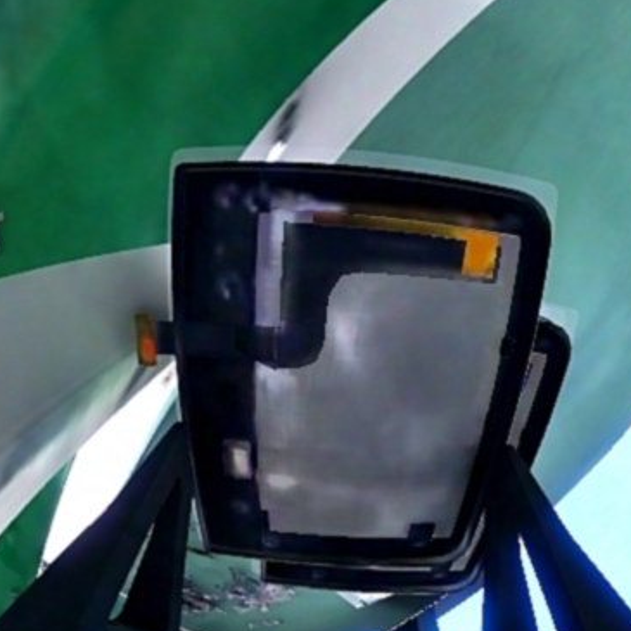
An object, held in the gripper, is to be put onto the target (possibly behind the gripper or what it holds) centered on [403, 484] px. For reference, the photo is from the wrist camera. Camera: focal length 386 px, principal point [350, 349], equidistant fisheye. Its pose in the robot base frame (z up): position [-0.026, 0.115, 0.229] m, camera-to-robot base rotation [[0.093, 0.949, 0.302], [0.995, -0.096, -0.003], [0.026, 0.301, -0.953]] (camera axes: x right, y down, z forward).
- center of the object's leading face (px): [348, 402]
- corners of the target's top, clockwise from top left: [280, 275], [580, 328], [470, 593], [259, 581]
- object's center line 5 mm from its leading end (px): [348, 410]
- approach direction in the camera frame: [-0.03, -0.30, 0.95]
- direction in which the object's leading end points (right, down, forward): [-0.01, -0.33, 0.94]
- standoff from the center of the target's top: 5.2 mm
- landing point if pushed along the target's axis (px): [348, 394]
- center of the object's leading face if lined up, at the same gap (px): [405, 494]
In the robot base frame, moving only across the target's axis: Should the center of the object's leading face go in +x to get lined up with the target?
yes
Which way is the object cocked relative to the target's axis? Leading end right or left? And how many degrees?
1° right
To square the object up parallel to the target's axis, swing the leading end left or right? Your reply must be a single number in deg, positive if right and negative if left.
-1
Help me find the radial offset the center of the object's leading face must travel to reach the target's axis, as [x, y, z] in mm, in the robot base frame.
[34.5, 14.8, 0.0]
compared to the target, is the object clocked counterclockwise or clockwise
counterclockwise
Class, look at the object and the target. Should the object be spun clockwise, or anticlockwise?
clockwise
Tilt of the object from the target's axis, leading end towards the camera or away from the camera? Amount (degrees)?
2° towards
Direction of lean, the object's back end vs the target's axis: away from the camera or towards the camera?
away
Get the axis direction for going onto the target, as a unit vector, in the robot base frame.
[0.00, 0.00, -1.00]
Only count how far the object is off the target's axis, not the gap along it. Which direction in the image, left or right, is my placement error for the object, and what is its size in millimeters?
Left, 12.0 mm
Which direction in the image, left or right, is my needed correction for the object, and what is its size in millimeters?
Right, 12.0 mm
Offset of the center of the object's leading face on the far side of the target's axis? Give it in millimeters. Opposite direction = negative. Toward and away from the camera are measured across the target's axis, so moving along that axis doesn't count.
-35.5
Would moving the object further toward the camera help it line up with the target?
No
